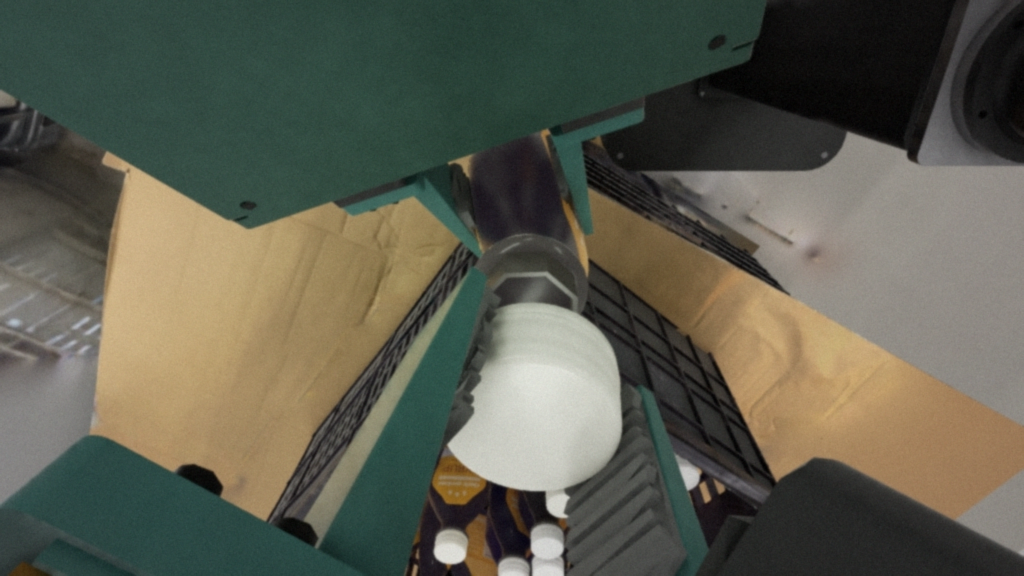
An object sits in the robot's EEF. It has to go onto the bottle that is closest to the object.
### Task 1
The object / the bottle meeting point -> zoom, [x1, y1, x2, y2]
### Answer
[370, 110, 750, 490]
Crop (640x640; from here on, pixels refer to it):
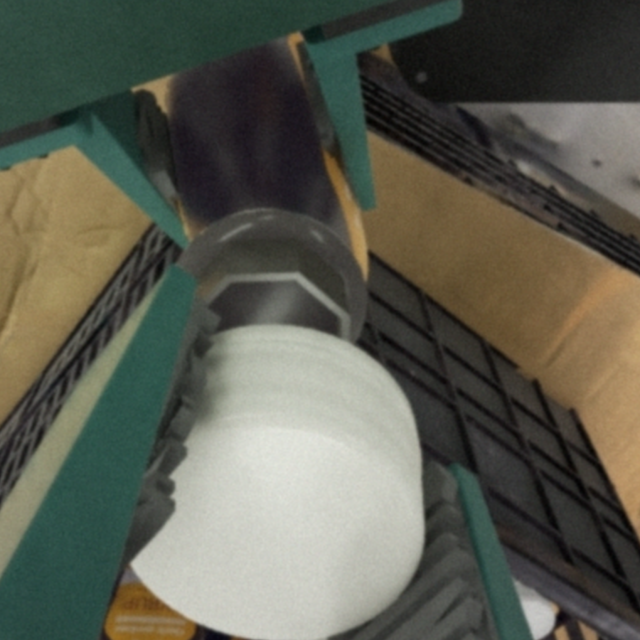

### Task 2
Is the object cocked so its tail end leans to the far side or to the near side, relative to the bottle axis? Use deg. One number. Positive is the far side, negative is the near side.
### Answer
3.0

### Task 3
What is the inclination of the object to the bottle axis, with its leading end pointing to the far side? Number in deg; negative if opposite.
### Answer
-3.0

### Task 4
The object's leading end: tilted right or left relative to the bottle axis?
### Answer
Right

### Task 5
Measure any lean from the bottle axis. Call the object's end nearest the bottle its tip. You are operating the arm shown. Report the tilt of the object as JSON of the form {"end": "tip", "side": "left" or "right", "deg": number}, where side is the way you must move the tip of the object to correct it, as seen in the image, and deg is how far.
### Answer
{"end": "tip", "side": "left", "deg": 4.0}

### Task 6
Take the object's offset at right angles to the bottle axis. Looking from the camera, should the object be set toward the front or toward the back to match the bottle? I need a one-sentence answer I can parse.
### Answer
It should be set toward the back.
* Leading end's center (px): [278, 439]
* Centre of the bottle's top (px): [267, 349]
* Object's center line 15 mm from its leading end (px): [268, 517]
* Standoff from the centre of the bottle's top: 37 mm
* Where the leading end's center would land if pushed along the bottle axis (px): [279, 313]
